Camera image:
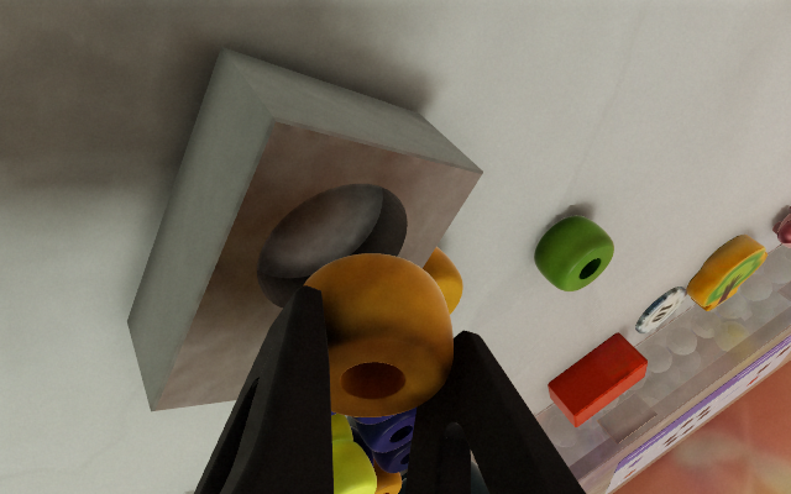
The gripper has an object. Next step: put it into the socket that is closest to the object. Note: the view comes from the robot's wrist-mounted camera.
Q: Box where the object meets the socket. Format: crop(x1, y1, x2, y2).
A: crop(210, 110, 510, 410)
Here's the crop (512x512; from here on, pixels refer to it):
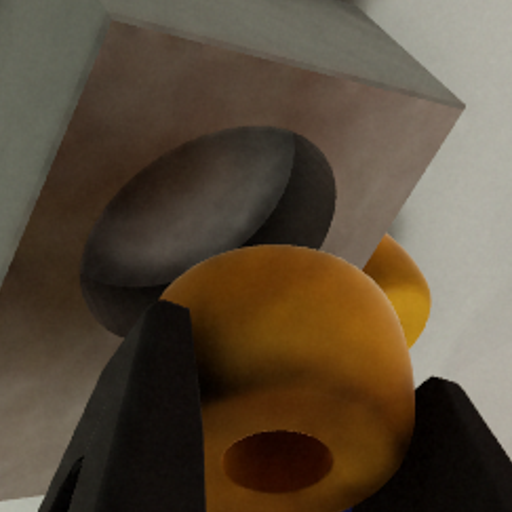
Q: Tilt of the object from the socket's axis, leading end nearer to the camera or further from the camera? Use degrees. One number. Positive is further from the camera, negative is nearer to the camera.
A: 12
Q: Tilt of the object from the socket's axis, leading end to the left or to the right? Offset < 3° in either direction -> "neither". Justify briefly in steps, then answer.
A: Leading end at (272,320)
10 mm back along its center line: (274,392)
If it were straight, that would be at (316,385)
The difference has a component of 38.9 px to the left
At about 9.7 px/mm, that's 38.9 / 9.7 = 4.0 mm
Its tail end leans asin(4.0 / 10) = 24° that way, so its leading end points to the right
Final answer: Right
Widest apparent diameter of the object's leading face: 233 px
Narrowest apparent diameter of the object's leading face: 155 px
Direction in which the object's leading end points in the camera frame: [-0.06, -0.68, 0.73]
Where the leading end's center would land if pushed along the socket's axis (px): (218,240)
